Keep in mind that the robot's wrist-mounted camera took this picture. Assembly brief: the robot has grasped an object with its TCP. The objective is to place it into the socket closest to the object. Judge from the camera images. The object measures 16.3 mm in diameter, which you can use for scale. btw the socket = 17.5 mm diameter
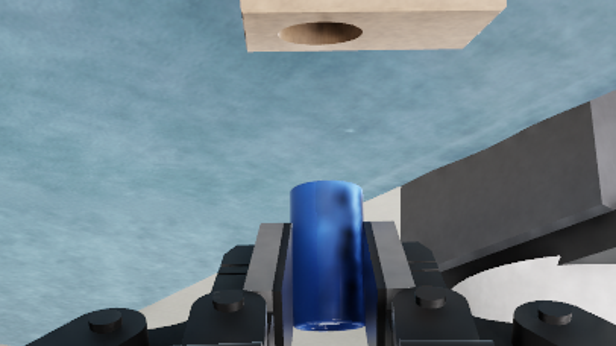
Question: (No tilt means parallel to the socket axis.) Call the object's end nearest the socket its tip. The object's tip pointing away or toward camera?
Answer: away

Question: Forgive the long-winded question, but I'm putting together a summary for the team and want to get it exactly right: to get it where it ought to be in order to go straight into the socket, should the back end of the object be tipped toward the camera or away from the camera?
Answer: Away

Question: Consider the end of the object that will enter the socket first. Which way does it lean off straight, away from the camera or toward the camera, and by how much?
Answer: Away from the camera, 15°

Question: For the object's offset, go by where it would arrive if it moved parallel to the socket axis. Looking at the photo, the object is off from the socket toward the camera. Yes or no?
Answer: No
